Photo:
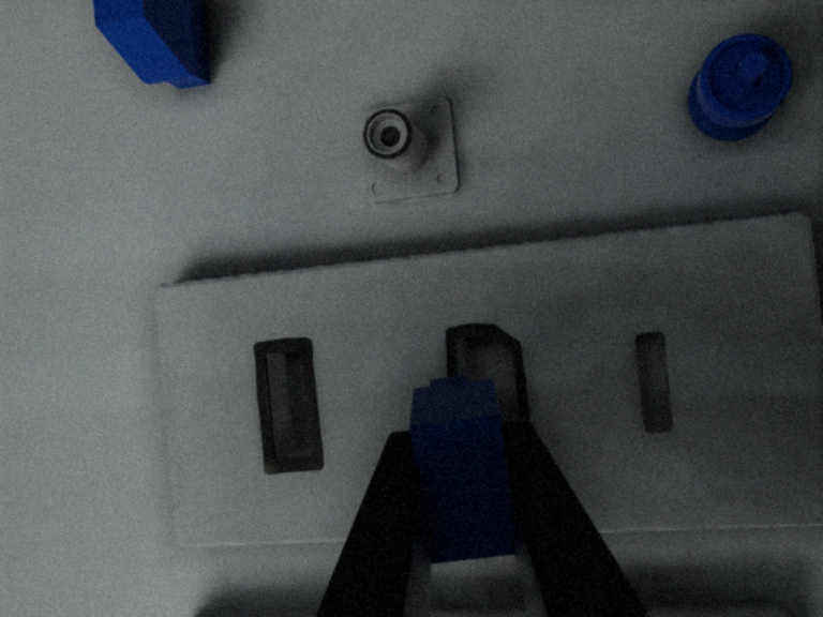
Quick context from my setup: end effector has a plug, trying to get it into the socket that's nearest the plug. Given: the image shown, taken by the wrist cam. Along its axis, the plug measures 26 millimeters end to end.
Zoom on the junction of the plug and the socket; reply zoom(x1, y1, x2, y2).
zoom(320, 290, 580, 550)
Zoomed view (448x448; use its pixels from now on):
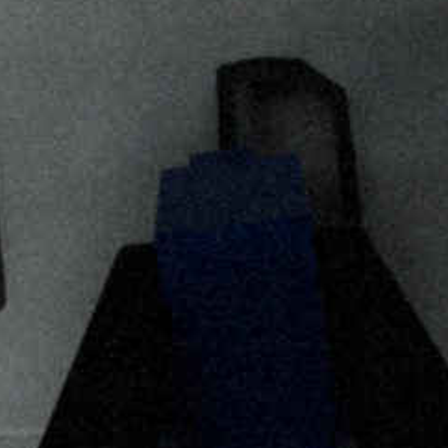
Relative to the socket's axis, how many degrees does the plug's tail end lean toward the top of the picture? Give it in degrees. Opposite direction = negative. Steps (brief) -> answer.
Leading end at (242, 228)
20 mm back along its center line: (247, 315)
If it were straight, that would be at (203, 262)
The difference has a component of 54.0 px toward the bottom of the picture
At about 11.89 px/mm, that's 54.0 / 11.89 = 4.5 mm
Its tail end leans asin(4.5 / 20) = 13° that way, so its leading end points toward the top of the picture
=> -13
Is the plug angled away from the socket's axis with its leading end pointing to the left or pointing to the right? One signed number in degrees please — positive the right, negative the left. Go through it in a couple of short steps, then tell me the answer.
Leading end at (242, 228)
20 mm back along its center line: (247, 315)
If it were straight, that would be at (203, 262)
The difference has a component of 42.2 px to the right
At about 11.74 px/mm, that's 42.2 / 11.74 = 3.6 mm
Its tail end leans asin(3.6 / 20) = 10° that way, so its leading end points to the left
=> -10
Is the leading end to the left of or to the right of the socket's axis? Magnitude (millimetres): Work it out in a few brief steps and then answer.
Leading end at (242, 228), socket at (286, 170)
Gap along the axis ≈ 4.5 mm
Pushed straight in, it lands at (249, 222)
Its miss has a component of 36.3 px to the left
Scale that way ≈ 9.88 px/mm
Offset = 36.3 / 9.88 = 3.7 mm
=> 3.7 mm left
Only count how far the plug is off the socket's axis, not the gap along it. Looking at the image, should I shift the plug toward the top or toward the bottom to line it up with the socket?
Shift it toward the top of the image.
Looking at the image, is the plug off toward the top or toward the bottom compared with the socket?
It's off toward the bottom of the image.
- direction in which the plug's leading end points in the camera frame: [0.04, -0.23, 0.97]
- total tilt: 17°
